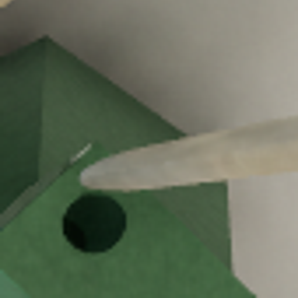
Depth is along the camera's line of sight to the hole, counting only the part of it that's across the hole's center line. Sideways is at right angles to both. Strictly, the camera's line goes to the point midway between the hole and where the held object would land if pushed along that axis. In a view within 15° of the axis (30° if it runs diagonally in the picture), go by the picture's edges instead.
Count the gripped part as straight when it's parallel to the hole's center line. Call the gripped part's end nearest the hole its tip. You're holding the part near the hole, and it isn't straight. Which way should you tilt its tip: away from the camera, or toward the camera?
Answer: toward
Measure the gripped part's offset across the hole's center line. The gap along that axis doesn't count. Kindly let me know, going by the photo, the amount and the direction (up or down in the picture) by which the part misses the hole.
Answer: Up, 5 mm
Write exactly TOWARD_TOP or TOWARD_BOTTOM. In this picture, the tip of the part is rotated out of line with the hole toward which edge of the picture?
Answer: TOWARD_TOP
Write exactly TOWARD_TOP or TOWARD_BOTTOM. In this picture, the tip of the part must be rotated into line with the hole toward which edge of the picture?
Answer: TOWARD_BOTTOM
